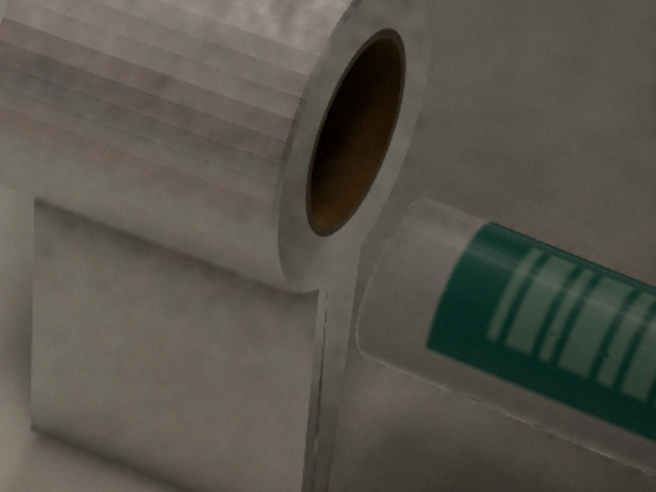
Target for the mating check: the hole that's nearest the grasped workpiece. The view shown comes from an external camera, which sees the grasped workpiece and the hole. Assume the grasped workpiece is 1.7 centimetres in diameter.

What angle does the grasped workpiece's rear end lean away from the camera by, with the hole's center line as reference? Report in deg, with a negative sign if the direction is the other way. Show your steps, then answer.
Leading end at (392, 274)
20 mm back along its center line: (578, 350)
If it were straight, that would be at (577, 342)
The difference has a component of 3.4 px away from the camera
At about 2.85 px/mm, that's 3.4 / 2.85 = 1.2 mm
Its rear end leans asin(1.2 / 20) = 3° that way, so its leading end points towards the camera
Answer: 3
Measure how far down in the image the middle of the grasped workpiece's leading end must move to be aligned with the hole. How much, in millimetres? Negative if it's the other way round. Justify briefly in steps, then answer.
Leading end at (392, 274), hole at (356, 132)
Gap along the axis ≈ 8.0 mm
Pushed straight in, it lands at (320, 248)
Its miss has a component of 120.7 px down in the image
Scale that way ≈ 10.08 px/mm
Offset = 120.7 / 10.08 = 12.0 mm
Answer: -12.0
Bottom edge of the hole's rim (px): (322, 226)
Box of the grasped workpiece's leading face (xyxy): [353, 194, 430, 354]
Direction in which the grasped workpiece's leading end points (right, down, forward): [-0.86, -0.35, 0.36]
